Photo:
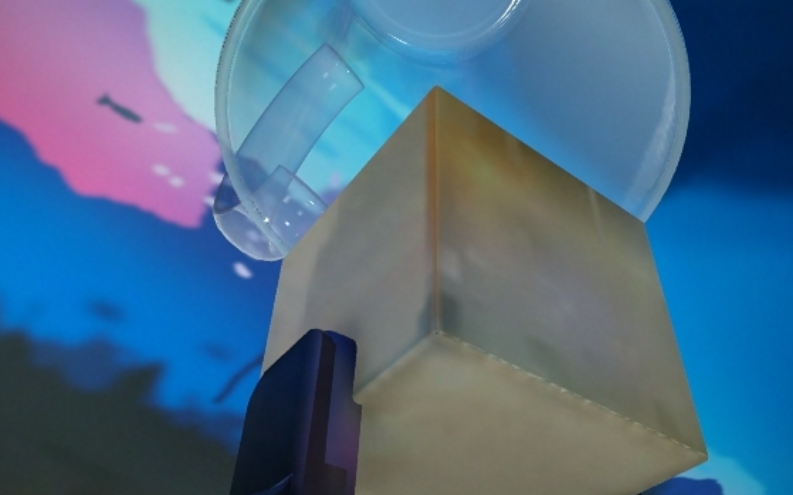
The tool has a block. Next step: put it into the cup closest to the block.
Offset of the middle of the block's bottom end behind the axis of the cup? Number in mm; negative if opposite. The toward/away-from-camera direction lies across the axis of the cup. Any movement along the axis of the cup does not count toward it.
15.0

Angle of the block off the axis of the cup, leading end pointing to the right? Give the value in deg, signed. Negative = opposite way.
1

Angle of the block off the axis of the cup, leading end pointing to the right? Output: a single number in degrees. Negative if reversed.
1

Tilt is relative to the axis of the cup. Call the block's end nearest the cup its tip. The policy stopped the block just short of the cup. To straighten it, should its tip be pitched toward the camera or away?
Its tip should be pitched away from the camera.

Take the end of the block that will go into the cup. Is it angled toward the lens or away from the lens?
Toward the lens

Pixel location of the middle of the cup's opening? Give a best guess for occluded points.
(453, 145)

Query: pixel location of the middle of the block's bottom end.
(459, 240)

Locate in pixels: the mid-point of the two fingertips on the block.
(454, 404)

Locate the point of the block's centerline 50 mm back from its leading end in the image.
(468, 477)

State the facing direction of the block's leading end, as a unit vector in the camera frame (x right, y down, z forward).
[-0.01, -0.74, 0.67]

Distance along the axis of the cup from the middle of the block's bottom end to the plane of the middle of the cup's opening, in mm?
10.5 mm

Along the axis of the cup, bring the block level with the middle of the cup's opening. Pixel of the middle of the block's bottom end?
(457, 210)
